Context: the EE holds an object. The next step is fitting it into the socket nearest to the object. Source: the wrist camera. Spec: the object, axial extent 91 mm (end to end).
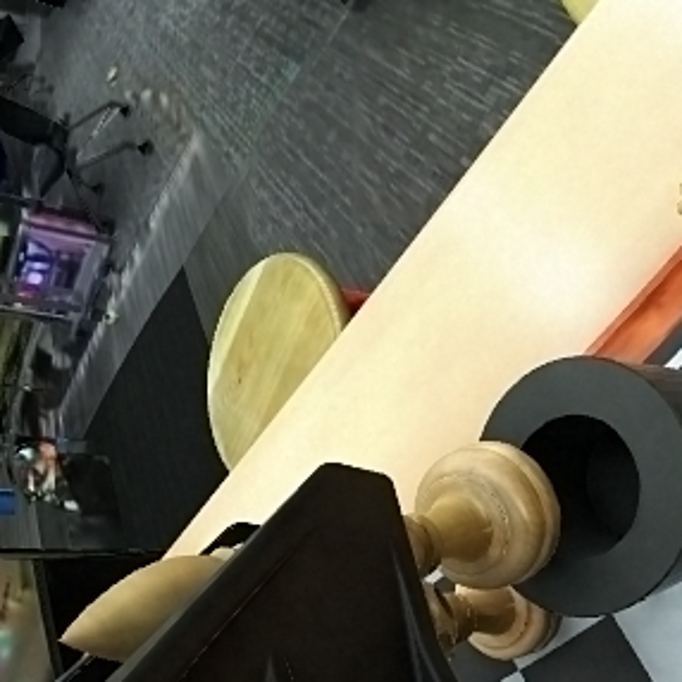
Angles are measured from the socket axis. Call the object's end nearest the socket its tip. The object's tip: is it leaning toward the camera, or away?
away
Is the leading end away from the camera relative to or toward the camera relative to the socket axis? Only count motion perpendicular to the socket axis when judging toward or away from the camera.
Away
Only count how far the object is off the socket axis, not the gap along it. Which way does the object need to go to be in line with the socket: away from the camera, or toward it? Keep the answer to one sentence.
It needs to go toward the camera.
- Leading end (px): (497, 512)
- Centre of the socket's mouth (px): (572, 488)
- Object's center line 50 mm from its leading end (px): (310, 581)
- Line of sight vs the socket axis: 32 degrees
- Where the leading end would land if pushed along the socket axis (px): (534, 506)
